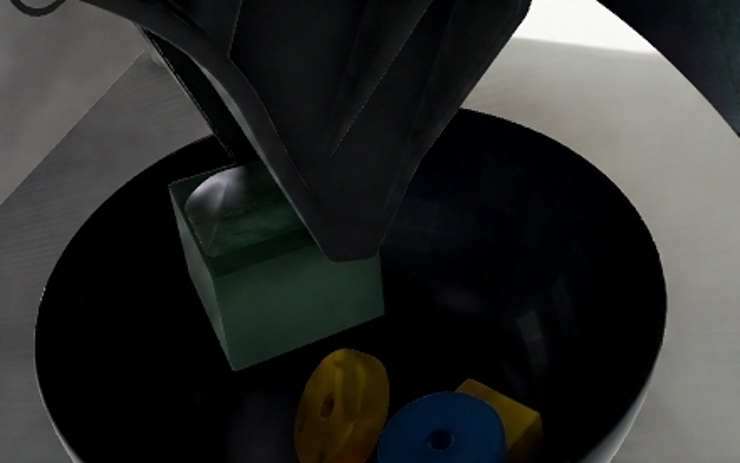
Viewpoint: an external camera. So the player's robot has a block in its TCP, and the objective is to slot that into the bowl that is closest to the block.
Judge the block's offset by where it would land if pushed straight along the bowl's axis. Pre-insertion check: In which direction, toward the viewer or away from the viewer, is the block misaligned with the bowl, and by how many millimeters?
Toward the viewer, 26 mm
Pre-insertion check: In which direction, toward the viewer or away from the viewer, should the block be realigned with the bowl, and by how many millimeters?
Away from the viewer, 26 mm
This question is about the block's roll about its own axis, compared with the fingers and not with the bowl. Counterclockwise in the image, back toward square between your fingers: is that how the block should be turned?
Yes
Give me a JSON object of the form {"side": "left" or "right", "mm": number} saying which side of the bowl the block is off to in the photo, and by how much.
{"side": "left", "mm": 20}
